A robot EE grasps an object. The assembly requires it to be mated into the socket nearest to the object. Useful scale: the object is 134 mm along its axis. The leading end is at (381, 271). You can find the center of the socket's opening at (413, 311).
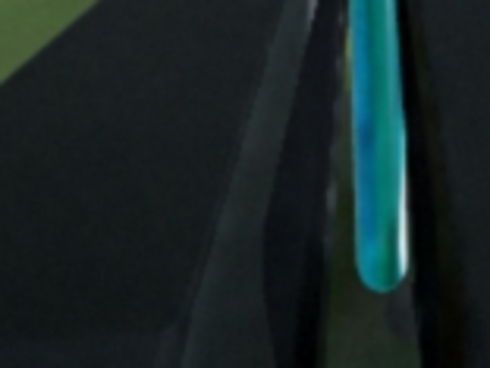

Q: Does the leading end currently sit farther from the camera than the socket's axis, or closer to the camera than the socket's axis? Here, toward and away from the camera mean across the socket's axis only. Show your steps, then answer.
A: Leading end at (381, 271), socket at (413, 311)
Gap along the axis ≈ 2.6 mm
Pushed straight in, it lands at (384, 289)
Its miss has a component of 28.8 px farther from the camera
Scale that way ≈ 6.4 px/mm
Offset = 28.8 / 6.4 = 4.5 mm
Answer: Farther

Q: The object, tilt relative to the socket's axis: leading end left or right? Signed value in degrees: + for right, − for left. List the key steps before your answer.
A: Leading end at (381, 271)
30 mm back along its center line: (376, 54)
If it were straight, that would be at (349, 56)
The difference has a component of 27.4 px right
At about 8.08 px/mm, that's 27.4 / 8.08 = 3.4 mm
Its rear end leans asin(3.4 / 30) = 7° that way, so its leading end points left
Answer: -7
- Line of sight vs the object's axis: 48 deg
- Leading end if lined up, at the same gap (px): (410, 292)
